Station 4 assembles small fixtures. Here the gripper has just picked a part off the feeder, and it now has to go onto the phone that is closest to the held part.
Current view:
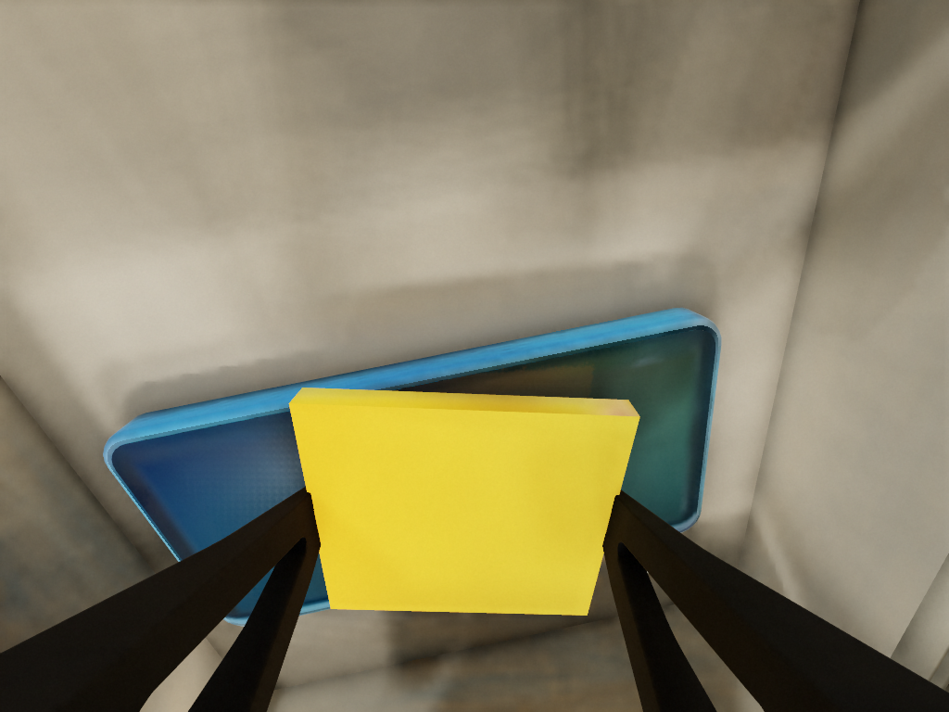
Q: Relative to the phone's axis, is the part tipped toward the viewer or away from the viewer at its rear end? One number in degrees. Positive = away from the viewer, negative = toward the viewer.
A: 0
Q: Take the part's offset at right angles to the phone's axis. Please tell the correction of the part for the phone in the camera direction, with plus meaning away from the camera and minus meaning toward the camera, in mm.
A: +0.7 mm
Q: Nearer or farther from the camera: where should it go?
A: farther
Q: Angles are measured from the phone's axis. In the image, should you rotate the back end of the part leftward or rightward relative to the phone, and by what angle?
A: Rightward, 7°
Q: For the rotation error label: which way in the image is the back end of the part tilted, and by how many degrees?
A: Left, 7°
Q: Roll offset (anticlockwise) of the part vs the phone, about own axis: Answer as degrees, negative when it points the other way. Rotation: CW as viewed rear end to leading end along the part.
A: -11
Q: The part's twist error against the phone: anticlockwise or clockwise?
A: The twist error is clockwise.
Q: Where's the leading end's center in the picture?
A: [462, 505]
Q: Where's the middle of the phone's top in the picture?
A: [445, 495]
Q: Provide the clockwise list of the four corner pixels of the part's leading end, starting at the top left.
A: [302, 387], [628, 398], [581, 593], [338, 586]
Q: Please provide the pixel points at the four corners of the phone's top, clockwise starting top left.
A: [83, 442], [729, 313], [701, 532], [228, 634]
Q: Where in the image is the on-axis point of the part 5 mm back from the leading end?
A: [462, 519]
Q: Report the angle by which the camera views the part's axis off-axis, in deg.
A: 47°
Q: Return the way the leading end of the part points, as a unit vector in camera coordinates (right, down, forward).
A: [0.01, -0.42, 0.91]
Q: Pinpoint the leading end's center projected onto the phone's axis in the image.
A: [446, 509]
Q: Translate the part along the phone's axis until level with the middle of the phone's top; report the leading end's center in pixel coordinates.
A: [461, 491]
